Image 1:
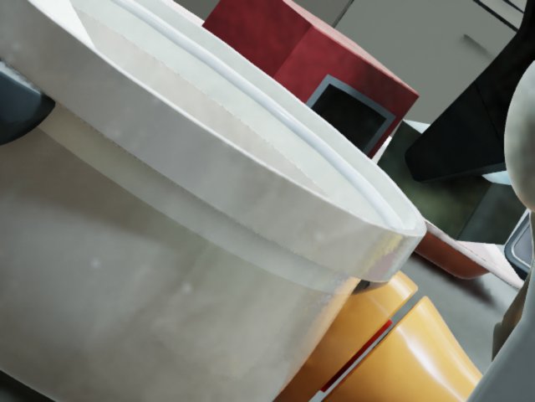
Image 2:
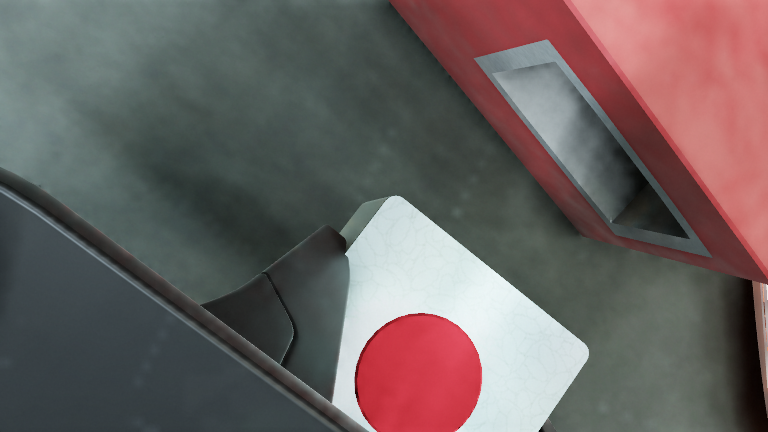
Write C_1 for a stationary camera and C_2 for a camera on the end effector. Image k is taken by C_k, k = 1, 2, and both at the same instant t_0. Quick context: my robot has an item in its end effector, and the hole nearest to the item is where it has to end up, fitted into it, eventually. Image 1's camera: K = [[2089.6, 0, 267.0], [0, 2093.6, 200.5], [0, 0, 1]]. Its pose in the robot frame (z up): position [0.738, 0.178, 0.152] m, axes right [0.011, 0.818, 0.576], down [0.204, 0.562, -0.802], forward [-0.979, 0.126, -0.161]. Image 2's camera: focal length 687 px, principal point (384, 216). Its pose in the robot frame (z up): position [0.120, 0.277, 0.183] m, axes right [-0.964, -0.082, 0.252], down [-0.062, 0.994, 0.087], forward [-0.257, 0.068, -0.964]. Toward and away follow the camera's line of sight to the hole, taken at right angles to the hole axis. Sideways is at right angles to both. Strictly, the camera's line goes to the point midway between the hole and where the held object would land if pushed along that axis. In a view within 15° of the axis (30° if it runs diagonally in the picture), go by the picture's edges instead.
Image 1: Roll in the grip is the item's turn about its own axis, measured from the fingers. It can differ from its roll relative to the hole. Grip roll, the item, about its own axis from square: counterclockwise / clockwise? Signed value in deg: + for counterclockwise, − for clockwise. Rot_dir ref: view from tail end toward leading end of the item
9.0

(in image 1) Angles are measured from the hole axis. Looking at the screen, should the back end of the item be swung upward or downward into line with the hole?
downward

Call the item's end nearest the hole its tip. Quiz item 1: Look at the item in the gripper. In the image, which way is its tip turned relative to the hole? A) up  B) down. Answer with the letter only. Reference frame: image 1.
B

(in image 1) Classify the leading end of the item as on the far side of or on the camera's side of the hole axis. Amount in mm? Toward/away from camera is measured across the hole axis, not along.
Camera's side, 6 mm

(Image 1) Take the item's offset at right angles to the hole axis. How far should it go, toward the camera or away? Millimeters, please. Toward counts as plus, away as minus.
-6 mm

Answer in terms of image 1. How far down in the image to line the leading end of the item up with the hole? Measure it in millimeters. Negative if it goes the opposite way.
10

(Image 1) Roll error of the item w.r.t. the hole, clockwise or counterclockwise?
Counterclockwise

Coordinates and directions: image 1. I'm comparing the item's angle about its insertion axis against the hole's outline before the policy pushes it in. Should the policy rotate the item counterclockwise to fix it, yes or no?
No.

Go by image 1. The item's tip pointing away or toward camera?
toward

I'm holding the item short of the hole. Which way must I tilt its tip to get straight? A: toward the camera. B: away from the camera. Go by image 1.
B

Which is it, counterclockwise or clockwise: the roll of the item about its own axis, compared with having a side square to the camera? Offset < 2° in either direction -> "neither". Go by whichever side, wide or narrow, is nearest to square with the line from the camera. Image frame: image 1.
Counterclockwise
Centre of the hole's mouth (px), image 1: (337, 129)
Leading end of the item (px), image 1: (411, 152)
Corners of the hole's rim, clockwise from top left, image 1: (330, 82), (387, 117), (345, 173), (286, 141)
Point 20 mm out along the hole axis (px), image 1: (376, 162)
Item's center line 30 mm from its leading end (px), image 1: (481, 202)
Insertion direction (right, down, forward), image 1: [-0.62, -0.55, 0.56]
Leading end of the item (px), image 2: (472, 268)
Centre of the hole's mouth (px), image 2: (586, 152)
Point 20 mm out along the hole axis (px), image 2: (510, 231)
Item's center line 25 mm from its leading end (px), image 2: (377, 399)
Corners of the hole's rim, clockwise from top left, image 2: (490, 73), (556, 61), (692, 239), (609, 222)
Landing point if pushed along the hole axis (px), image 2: (604, 132)
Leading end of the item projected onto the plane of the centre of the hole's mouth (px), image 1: (348, 100)
